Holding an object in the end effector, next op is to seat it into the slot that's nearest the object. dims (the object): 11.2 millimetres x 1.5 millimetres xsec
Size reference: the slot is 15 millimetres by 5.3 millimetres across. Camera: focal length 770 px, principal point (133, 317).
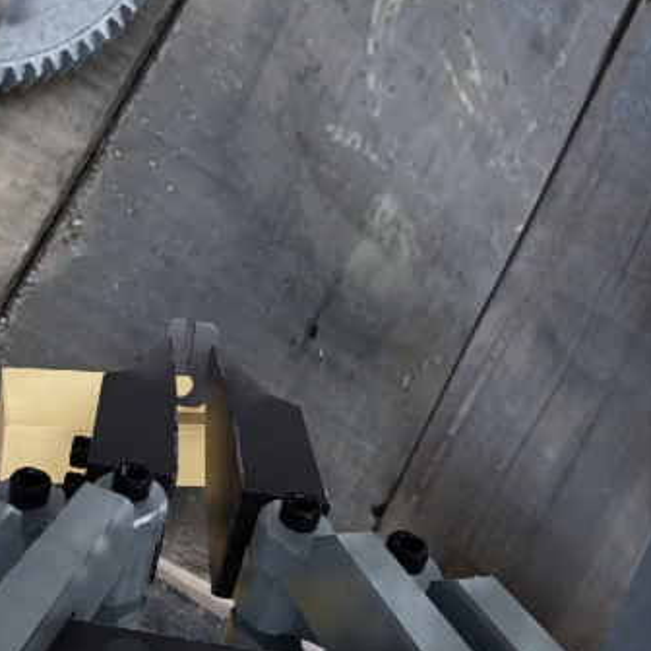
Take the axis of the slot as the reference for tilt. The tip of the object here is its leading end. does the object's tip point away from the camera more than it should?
no
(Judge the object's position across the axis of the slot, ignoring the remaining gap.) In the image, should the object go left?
No
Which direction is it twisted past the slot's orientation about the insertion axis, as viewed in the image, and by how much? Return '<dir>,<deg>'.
clockwise,12.1
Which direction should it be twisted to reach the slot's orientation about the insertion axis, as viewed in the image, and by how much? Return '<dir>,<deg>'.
counterclockwise,12.1
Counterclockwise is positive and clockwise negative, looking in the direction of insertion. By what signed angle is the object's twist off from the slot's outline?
-12.1°
